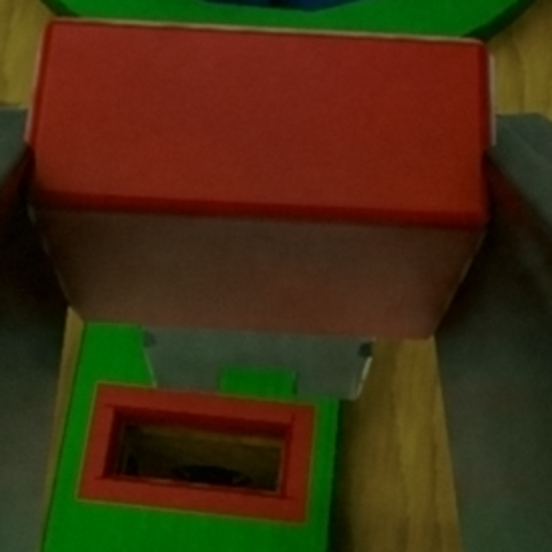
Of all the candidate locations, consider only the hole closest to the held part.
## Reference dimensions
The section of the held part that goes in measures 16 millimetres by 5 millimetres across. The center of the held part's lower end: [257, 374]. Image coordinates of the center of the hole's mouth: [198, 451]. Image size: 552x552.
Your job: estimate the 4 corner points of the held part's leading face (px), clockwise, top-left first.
[171, 349], [346, 358], [345, 400], [168, 391]

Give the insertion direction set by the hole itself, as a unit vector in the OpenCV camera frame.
[-0.01, 0.51, 0.86]

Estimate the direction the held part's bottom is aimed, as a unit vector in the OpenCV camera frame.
[-0.03, 0.44, 0.90]

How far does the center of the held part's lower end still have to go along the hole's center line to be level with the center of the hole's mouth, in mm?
Can't tell exactly when looking along the axis: probably 20 to 35 mm. A look from the side would settle it.

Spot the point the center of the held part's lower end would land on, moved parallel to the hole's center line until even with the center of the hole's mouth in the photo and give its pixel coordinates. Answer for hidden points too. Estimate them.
[262, 464]

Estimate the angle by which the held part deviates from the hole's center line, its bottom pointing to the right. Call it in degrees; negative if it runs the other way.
-1.3

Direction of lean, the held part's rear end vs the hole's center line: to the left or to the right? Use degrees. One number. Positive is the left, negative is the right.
-1.3

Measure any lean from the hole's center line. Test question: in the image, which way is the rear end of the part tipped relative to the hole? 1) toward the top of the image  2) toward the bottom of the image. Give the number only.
2

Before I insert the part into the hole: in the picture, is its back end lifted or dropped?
Dropped

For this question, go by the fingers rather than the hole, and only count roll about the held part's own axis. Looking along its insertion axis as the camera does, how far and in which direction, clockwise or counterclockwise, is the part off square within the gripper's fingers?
It's 2.3° clockwise off square in the fingers.

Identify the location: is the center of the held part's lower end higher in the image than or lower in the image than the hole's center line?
lower

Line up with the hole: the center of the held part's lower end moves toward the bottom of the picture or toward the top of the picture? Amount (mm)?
up, 1 mm
